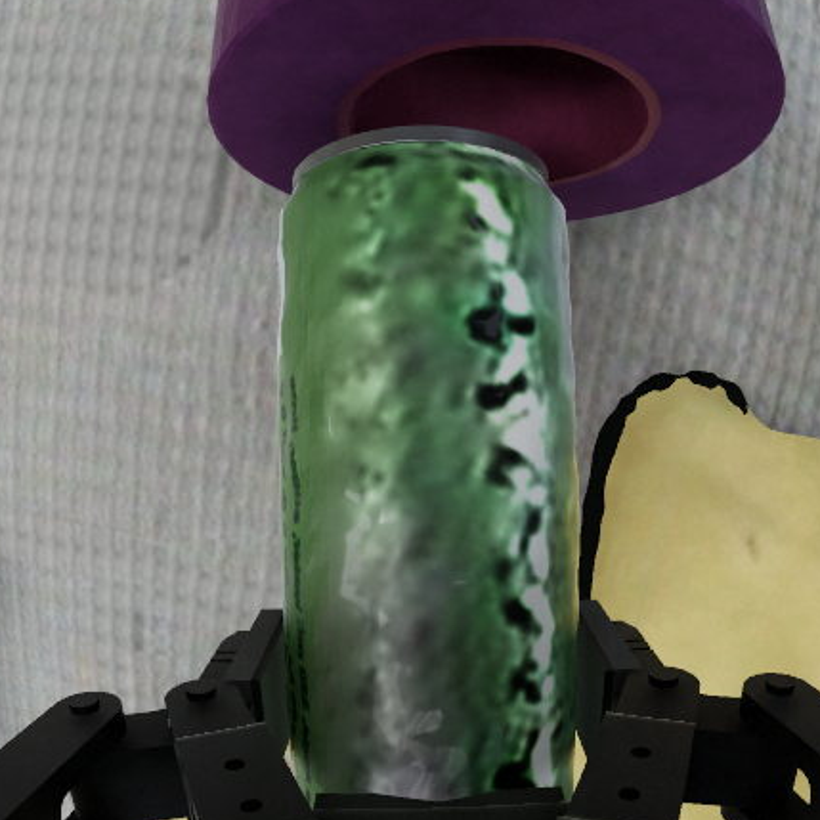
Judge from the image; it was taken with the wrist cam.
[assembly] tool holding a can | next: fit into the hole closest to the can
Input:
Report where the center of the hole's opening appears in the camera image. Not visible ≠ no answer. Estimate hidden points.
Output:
(498, 128)

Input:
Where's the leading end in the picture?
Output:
(420, 182)

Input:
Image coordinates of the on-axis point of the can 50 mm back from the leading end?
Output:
(426, 424)

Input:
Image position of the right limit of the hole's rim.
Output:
(645, 130)

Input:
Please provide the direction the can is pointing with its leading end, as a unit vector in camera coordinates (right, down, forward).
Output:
[-0.02, -1.00, -0.03]

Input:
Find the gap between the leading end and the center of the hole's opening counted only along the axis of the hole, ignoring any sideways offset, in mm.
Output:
12 mm

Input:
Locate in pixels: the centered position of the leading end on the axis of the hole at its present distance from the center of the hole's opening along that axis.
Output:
(502, 180)

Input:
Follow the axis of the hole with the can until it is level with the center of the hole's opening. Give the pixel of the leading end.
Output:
(418, 130)

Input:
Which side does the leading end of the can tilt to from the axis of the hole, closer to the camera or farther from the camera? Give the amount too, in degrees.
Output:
Closer, 1°
